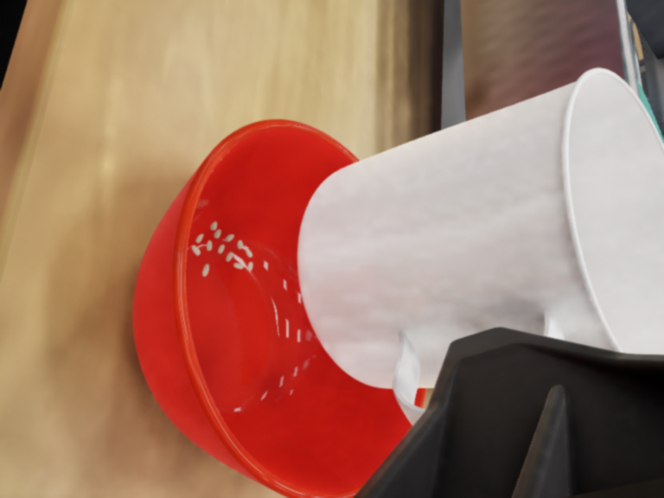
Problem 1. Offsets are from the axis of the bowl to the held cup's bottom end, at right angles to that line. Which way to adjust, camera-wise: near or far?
Near.

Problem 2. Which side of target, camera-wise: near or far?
Far.

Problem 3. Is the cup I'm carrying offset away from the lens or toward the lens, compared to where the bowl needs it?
It's offset away from the lens.

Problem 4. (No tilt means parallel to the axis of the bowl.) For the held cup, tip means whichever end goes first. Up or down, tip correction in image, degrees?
Down 2°

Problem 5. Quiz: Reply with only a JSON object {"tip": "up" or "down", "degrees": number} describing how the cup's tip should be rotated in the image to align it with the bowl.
{"tip": "down", "degrees": 2}

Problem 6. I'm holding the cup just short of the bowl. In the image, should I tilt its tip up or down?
Down

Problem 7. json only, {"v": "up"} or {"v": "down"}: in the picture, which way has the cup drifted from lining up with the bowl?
{"v": "up"}

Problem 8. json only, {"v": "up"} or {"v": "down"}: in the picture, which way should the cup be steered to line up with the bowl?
{"v": "down"}

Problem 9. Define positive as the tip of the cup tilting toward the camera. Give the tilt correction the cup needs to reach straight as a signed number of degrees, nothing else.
4
